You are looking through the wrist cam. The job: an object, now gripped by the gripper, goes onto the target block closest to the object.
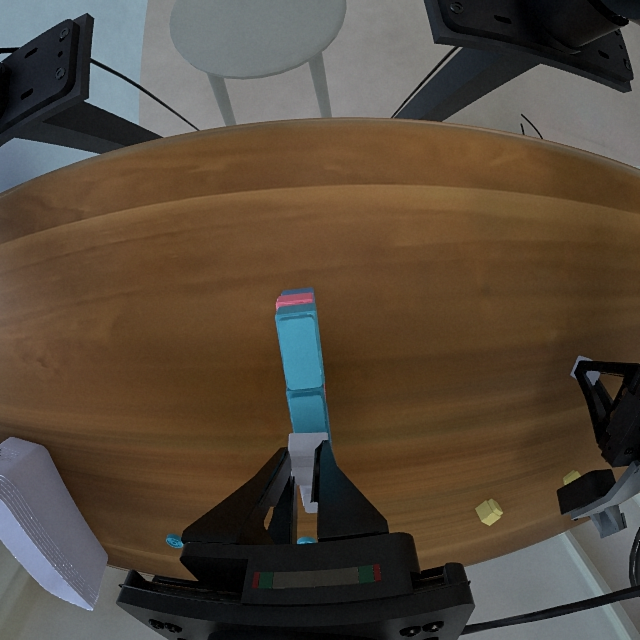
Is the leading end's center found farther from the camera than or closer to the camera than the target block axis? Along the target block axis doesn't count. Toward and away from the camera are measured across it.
Farther
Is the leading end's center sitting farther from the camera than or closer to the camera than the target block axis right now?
Farther
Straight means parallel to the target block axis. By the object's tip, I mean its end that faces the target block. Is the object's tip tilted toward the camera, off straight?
Yes.
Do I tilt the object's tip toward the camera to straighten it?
No.
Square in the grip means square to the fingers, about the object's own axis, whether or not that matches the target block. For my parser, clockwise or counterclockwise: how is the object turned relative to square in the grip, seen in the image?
clockwise
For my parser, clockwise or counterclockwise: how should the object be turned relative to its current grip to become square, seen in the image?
counterclockwise
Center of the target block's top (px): x=309, y=425
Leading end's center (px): x=309, y=444
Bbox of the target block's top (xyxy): [287, 394, 329, 453]
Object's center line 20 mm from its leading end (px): x=309, y=475
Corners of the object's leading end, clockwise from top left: x=288, y=433, x=327, y=431, x=328, y=454, x=292, y=455
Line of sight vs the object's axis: 52 degrees
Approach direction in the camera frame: [-0.03, -0.31, 0.95]
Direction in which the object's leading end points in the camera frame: [-0.02, -0.50, 0.86]
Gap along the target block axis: 6.3 mm
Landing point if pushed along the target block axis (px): x=309, y=437
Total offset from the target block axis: 7.9 mm
